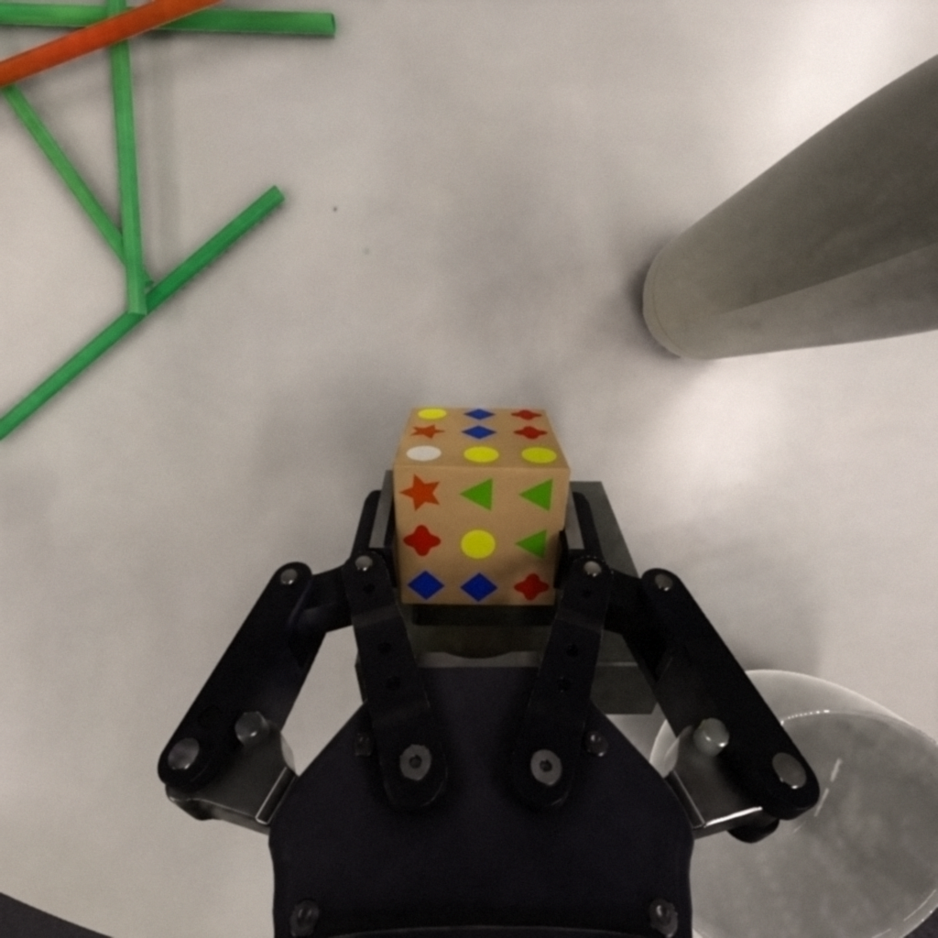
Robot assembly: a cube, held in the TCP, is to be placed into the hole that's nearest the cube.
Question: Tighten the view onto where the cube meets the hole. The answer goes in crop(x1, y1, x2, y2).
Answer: crop(280, 370, 650, 740)
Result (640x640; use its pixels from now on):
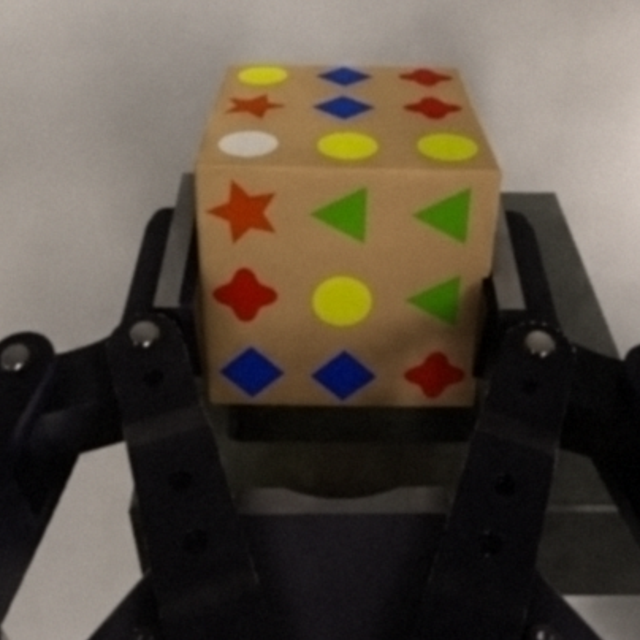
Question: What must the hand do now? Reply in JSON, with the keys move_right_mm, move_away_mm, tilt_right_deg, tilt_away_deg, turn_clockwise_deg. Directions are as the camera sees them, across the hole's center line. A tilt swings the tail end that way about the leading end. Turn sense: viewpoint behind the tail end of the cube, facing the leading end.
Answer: {"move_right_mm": 3.0, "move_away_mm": 2.8, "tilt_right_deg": 2, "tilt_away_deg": -9, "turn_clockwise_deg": -1}
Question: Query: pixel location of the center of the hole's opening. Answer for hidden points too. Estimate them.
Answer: (352, 342)
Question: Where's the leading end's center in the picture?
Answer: (340, 327)
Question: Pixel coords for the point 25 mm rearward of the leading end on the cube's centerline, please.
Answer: (341, 234)
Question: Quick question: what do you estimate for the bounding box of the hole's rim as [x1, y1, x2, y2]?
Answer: [225, 261, 488, 442]
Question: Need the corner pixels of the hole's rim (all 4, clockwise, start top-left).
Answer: (243, 261), (452, 263), (488, 442), (225, 442)
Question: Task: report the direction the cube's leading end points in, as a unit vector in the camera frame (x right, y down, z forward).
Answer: [0.00, 0.89, 0.45]
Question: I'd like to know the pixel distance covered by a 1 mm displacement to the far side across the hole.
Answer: 3.2
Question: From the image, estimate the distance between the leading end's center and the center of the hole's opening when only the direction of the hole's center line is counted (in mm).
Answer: 7.7
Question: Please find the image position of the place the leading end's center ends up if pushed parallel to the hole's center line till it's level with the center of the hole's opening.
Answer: (339, 350)
